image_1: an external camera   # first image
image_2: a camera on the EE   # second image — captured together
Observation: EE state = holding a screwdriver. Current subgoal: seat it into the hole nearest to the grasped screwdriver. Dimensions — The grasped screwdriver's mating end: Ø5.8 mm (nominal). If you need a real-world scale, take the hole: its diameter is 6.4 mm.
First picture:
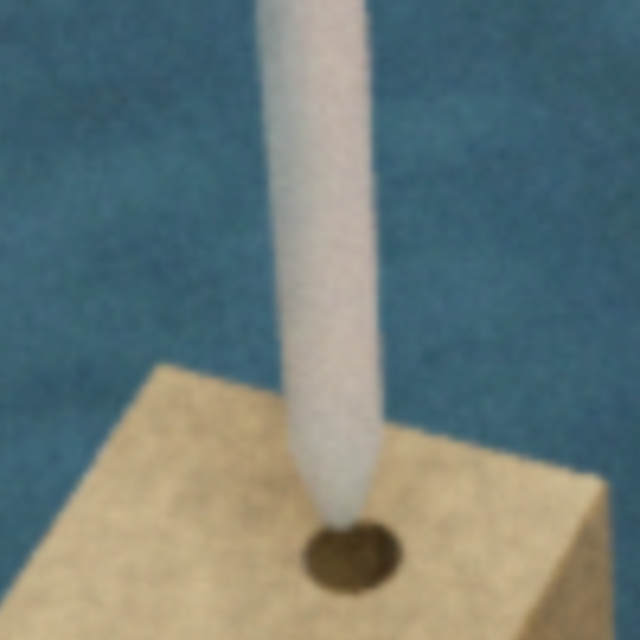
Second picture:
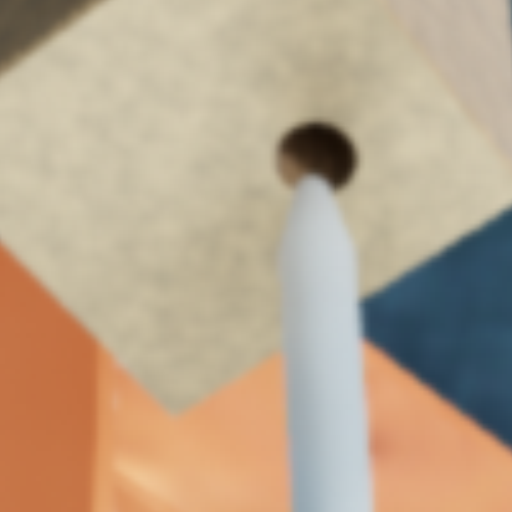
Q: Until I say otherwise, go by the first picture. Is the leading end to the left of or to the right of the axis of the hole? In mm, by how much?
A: 0.4 mm left
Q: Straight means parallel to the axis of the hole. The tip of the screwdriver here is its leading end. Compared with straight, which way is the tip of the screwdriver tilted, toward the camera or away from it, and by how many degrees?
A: Away from the camera, 4°
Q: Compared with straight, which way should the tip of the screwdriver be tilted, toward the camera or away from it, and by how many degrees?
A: Toward the camera, 4°
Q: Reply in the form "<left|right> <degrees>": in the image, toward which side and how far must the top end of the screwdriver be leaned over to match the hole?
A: left 2
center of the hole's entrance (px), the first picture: [352, 556]
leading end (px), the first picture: [339, 512]
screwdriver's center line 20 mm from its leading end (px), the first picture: [327, 287]
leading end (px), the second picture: [312, 190]
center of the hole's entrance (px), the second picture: [315, 159]
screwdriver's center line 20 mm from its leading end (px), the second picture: [324, 384]
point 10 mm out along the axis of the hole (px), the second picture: [320, 244]
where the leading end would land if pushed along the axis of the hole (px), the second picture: [310, 156]
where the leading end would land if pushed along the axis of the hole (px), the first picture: [345, 556]
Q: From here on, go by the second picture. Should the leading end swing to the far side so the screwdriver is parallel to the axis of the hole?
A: yes
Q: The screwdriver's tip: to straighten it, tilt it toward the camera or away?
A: Away, by 5°.
